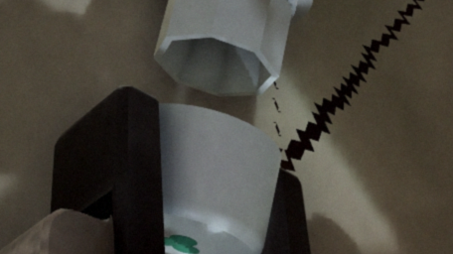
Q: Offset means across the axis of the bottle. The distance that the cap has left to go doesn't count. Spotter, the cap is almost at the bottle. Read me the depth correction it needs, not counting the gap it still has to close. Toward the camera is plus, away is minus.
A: -2.5 mm
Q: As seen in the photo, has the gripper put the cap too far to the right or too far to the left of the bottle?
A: It has put it too far to the right.
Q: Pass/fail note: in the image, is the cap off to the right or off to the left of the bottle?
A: Off to the right
